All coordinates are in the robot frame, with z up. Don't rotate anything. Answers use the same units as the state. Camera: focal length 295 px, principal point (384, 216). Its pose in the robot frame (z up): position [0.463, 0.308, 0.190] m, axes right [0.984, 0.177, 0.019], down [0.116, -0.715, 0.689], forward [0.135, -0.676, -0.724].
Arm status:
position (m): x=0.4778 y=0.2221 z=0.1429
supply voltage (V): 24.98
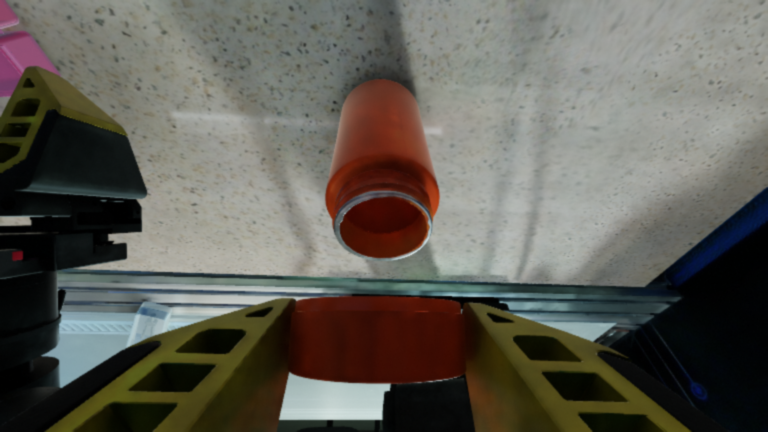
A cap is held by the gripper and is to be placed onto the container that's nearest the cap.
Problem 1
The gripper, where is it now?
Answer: x=0.4778 y=0.2221 z=0.1429
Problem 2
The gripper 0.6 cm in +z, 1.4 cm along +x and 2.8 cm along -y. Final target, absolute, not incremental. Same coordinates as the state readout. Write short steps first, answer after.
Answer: Now at x=0.4778 y=0.2221 z=0.1429
Move by x=0.0140 y=-0.0280 z=0.0060
x: 0.4778 + 0.0140 = 0.4918
y: 0.2221 - 0.0280 = 0.1941
z: 0.1429 + 0.0060 = 0.1489
So: x=0.4918 y=0.1941 z=0.1489
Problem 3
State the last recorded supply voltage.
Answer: 24.98 V
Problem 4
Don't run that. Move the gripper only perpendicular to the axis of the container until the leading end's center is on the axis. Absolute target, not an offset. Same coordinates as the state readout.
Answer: x=0.4809 y=0.2170 z=0.1429
